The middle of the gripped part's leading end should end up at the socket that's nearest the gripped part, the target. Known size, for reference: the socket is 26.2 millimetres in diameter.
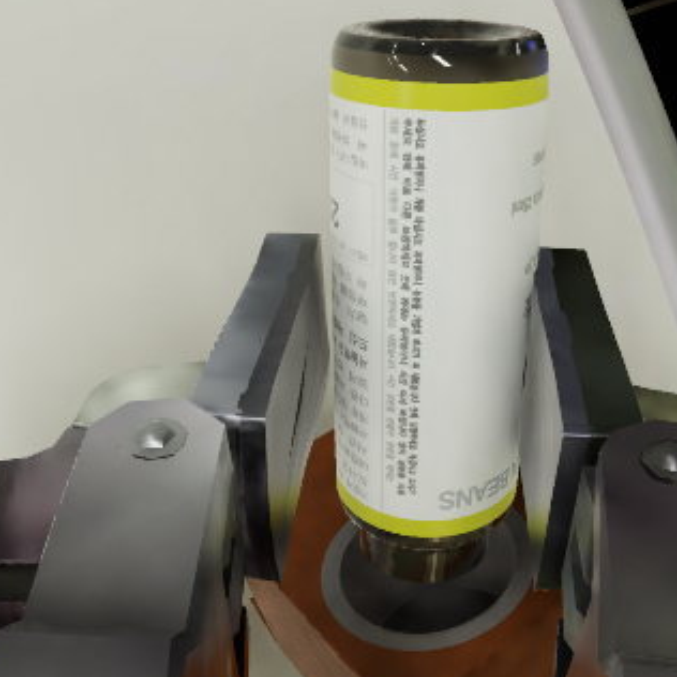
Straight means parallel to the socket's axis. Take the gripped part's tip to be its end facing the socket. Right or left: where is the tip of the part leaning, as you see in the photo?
left
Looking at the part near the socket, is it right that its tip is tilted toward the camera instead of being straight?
Yes
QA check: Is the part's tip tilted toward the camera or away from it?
The tip is tilted 6° toward the camera.
